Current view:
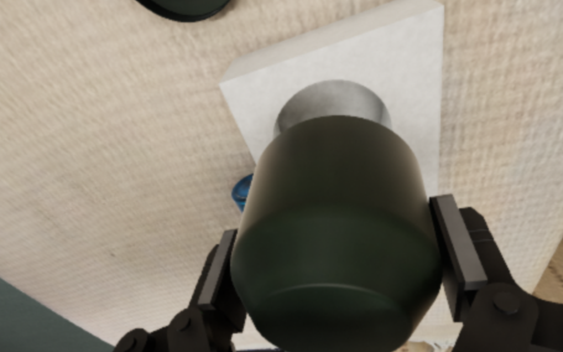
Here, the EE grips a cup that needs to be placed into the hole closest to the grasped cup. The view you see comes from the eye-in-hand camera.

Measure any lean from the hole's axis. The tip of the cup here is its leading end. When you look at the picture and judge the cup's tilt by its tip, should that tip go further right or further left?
The tip should go further left.

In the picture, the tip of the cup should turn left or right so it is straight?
left

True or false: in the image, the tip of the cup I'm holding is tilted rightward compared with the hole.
True

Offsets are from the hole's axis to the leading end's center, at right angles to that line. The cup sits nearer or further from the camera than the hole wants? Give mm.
Nearer, 11.1 mm.

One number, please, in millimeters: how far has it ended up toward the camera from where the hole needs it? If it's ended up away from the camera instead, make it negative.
+11.1 mm
